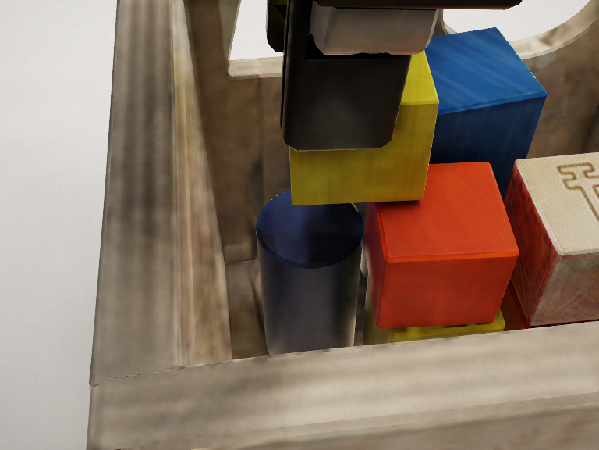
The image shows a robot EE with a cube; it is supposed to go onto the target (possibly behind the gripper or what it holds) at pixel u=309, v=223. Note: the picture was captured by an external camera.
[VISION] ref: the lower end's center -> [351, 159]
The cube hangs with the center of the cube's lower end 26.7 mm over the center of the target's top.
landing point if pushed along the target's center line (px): [347, 233]
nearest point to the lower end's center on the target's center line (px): [309, 149]

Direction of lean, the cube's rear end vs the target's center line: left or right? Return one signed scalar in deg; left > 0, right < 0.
1

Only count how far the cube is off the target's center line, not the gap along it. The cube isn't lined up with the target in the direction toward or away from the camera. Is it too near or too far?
Too near

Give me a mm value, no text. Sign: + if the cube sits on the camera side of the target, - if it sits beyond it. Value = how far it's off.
3
